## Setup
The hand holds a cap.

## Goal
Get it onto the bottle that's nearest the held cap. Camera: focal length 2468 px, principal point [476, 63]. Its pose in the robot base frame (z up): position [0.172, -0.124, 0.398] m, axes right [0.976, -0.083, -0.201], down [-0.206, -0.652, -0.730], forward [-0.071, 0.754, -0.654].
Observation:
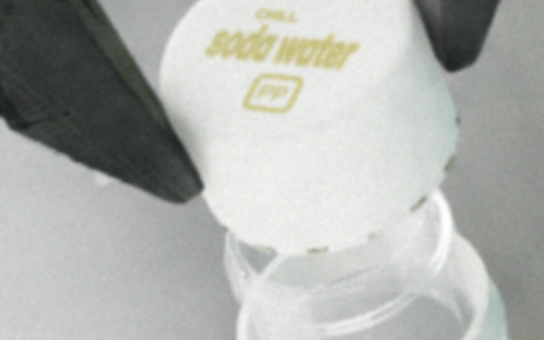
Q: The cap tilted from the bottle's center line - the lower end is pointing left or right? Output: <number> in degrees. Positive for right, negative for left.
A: 2.9

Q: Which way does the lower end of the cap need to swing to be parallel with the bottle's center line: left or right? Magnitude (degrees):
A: left, 2.9 degrees
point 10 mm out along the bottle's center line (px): [308, 153]
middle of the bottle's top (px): [330, 215]
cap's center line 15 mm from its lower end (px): [293, 63]
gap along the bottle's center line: 0.0029 m

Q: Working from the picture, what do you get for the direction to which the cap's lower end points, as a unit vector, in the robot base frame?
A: [0.04, 0.06, -1.00]
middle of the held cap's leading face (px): [330, 152]

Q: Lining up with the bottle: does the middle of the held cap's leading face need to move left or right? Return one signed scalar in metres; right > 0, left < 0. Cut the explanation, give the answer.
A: -0.0024

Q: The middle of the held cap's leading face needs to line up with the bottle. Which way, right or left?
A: left

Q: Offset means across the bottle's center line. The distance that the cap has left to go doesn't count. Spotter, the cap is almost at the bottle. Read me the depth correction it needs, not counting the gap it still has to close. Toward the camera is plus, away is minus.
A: +6.8 mm

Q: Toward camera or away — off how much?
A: 6.8 mm away from the camera.

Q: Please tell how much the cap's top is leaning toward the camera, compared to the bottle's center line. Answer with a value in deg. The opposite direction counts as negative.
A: 3.1

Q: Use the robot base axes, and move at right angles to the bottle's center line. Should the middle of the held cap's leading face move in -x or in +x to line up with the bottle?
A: -x
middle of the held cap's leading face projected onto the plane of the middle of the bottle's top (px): [336, 170]

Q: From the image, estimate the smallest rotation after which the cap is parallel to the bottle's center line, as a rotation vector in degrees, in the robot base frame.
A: [-4, 2, 0]
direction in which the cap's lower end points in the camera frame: [0.23, 0.68, 0.70]
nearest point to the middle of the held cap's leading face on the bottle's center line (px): [323, 197]
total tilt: 4.2 degrees
